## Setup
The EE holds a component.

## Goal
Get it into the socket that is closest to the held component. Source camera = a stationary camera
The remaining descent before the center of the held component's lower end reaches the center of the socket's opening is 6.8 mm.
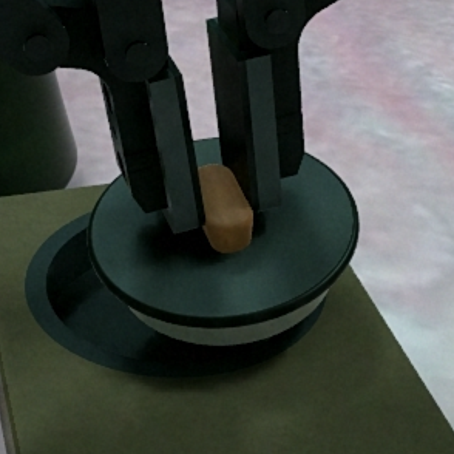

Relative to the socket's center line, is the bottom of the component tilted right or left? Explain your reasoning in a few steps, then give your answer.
Bottom at x=225, y=265
20 mm back along its center line: x=219, y=198
If it were straight, that would be at x=228, y=189
The difference has a component of 8.9 px left
At about 4.68 px/mm, that's 8.9 / 4.68 = 1.9 mm
Its rear end leans asin(1.9 / 20) = 5° that way, so its bottom points right
=> right
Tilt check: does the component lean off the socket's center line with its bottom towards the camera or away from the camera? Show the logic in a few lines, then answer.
Bottom at x=225, y=265
20 mm back along its center line: x=219, y=198
If it were straight, that would be at x=228, y=189
The difference has a component of 7.7 px towards the camera
At about 2.52 px/mm, that's 7.7 / 2.52 = 3.1 mm
Its rear end leans asin(3.1 / 20) = 9° that way, so its bottom points away from the camera
=> away
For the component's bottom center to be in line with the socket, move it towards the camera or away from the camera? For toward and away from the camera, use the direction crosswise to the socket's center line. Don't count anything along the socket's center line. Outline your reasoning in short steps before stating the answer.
Bottom at x=225, y=265, socket at x=175, y=277
Gap along the axis ≈ 6.8 mm
Pushed straight in, it lands at x=224, y=289
Its miss has a component of 10.5 px towards the camera
Scale that way ≈ 2.62 px/mm
Offset = 10.5 / 2.62 = 4.0 mm
=> away
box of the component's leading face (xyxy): [117, 193, 334, 347]
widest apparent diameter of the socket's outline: 259 px
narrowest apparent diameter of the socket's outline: 155 px
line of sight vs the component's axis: 45°
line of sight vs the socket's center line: 53°
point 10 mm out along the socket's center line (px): x=176, y=242
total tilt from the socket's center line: 10°
